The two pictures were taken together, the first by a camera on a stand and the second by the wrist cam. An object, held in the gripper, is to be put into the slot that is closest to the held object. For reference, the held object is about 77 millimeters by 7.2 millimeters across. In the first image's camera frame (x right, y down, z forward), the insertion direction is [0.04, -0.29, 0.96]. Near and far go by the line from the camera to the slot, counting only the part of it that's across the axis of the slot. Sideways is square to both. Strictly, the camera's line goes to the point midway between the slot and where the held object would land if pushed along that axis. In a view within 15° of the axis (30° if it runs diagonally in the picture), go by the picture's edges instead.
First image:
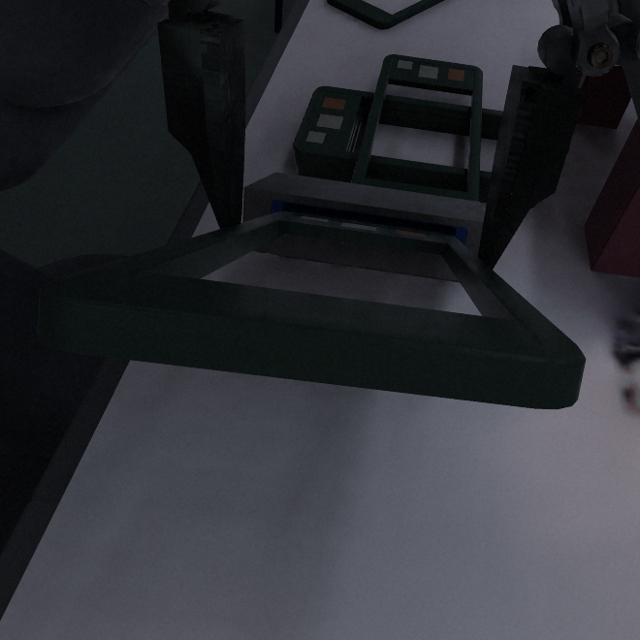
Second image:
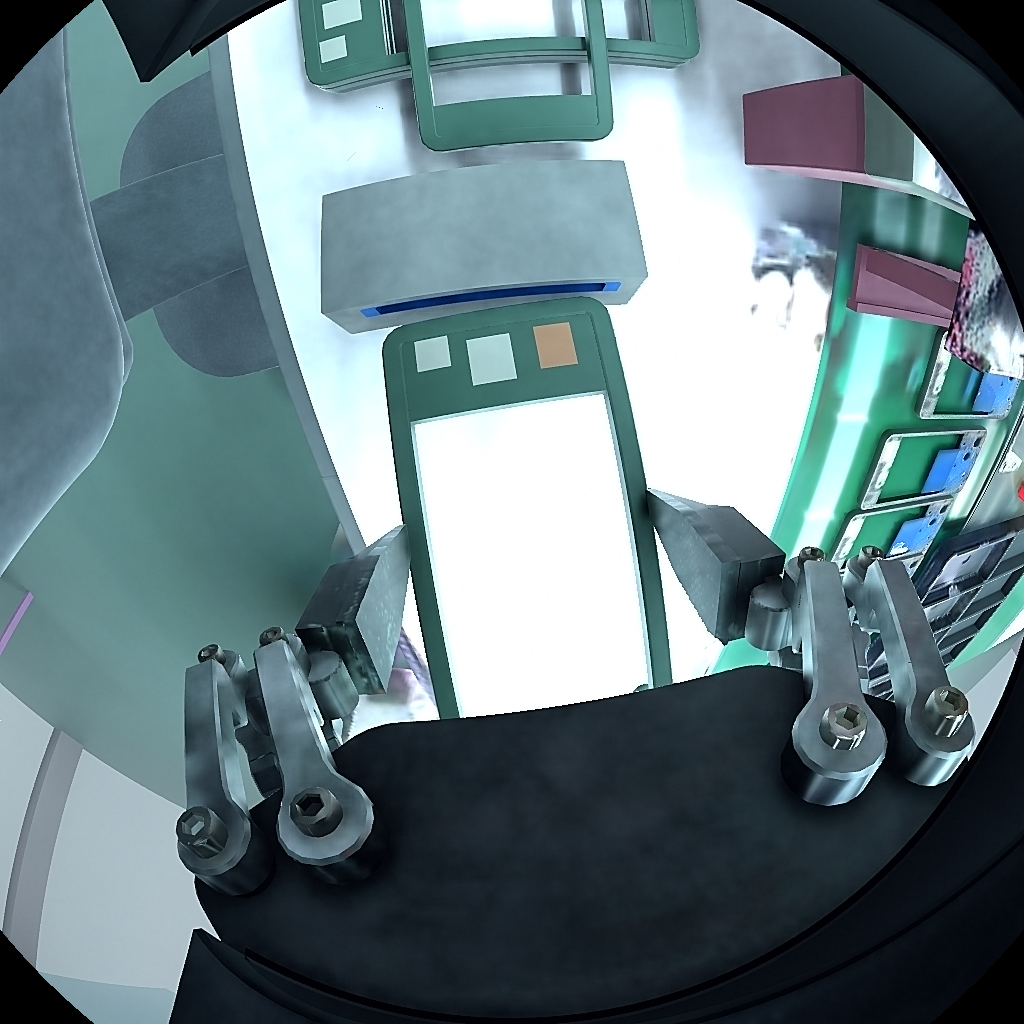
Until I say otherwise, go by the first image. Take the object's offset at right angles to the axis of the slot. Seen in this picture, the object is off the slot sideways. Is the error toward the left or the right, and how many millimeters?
Toward the right, 0.9 mm
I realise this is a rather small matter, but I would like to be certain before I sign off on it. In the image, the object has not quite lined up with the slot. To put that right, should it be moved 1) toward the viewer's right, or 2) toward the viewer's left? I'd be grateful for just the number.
2
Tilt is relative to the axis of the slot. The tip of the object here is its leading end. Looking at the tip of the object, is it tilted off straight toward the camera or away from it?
Away
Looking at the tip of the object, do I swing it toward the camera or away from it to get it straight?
Toward
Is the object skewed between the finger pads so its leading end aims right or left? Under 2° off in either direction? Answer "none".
none
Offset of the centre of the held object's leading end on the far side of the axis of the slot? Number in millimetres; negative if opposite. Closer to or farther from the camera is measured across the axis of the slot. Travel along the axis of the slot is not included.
1.8
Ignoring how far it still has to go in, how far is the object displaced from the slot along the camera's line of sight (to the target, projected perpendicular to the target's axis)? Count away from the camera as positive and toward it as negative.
+1.8 mm
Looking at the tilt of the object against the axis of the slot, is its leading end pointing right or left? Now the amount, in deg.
0°
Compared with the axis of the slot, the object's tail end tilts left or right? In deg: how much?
0°
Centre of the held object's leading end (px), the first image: (367, 230)
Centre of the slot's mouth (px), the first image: (368, 223)
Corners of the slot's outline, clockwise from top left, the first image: (283, 202), (456, 227), (453, 244), (282, 219)
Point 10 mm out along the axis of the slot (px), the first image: (365, 228)
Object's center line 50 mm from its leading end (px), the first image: (361, 245)
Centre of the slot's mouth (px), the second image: (490, 294)
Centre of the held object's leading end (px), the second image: (492, 311)
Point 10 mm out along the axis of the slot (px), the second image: (492, 322)
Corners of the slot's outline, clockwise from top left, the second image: (374, 307), (606, 282), (602, 291), (380, 314)
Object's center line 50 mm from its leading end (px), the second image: (516, 453)
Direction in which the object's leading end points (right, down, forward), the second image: [-0.16, -0.99, 0.04]
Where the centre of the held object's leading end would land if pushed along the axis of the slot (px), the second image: (491, 296)
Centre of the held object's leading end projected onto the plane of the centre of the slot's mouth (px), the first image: (368, 227)
